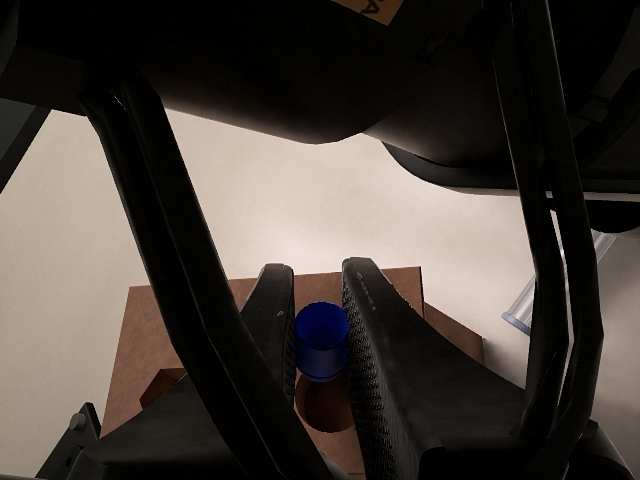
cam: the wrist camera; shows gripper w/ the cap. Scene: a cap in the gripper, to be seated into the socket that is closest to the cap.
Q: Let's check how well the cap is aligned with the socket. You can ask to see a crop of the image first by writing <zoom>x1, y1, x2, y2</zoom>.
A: <zoom>200, 280, 400, 480</zoom>
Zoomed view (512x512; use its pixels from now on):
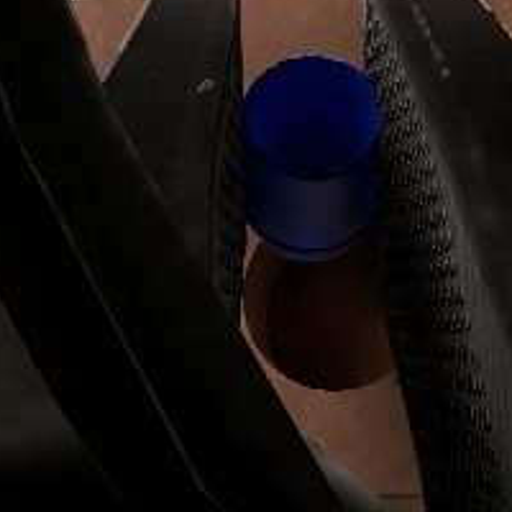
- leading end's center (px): (309, 209)
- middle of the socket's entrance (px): (337, 290)
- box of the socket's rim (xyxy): [242, 196, 433, 390]
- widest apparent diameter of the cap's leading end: 122 px
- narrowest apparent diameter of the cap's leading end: 110 px
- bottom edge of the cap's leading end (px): (310, 266)
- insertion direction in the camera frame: [0.19, 0.49, 0.85]
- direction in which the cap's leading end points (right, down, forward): [-0.01, 0.63, 0.78]
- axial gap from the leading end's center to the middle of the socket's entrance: 6.6 mm
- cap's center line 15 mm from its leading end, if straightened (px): (274, 152)
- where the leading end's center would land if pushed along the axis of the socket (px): (323, 231)

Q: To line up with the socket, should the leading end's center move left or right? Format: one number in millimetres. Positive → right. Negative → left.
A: 1.2

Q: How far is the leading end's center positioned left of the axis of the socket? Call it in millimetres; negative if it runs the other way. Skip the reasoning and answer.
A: 1.2

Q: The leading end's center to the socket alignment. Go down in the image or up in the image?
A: down

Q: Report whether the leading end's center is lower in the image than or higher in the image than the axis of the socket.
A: higher

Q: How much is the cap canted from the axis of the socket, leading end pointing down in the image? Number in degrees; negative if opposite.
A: 9.3

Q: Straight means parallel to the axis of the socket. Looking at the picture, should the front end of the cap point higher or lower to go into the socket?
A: higher
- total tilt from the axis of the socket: 15.1°
